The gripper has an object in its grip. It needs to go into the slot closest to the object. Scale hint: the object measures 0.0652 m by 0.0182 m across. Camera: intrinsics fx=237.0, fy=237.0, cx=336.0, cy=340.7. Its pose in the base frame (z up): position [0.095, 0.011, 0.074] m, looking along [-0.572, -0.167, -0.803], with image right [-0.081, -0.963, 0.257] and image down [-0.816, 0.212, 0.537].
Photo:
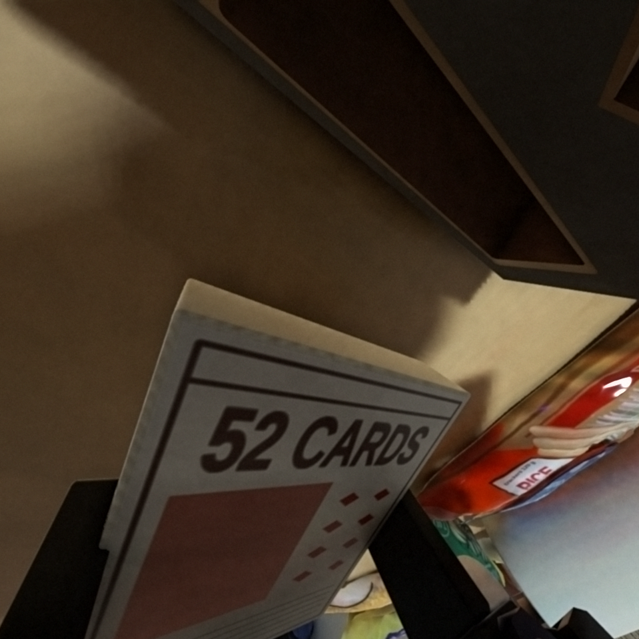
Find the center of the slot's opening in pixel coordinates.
(439, 164)
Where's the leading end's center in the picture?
(361, 348)
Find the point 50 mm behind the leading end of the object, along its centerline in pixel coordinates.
(271, 519)
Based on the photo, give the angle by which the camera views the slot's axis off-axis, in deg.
61°
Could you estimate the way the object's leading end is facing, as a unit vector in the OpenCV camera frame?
[0.44, -0.87, -0.21]
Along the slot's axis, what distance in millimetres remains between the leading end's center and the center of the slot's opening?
33 mm
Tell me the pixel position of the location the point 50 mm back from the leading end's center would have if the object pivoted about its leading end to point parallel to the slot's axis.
(271, 521)
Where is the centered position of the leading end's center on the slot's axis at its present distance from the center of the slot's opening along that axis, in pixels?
(346, 348)
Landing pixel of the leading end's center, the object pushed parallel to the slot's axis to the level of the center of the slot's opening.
(442, 191)
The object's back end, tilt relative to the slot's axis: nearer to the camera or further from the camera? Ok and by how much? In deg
Further, 1°
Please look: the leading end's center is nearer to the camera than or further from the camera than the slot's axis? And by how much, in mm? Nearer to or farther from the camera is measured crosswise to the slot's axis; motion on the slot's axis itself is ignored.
Further, 7 mm
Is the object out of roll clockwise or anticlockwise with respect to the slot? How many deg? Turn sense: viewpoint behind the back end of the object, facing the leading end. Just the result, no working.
Clockwise, 6°
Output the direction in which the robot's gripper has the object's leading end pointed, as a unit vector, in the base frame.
[0.80, -0.57, -0.19]
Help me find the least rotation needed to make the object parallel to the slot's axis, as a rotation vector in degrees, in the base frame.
[0, 1, 0]
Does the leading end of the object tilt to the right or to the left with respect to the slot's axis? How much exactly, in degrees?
0°
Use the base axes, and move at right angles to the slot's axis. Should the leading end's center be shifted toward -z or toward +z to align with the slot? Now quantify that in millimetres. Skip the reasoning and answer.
+z, 4 mm
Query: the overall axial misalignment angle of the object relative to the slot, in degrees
1°
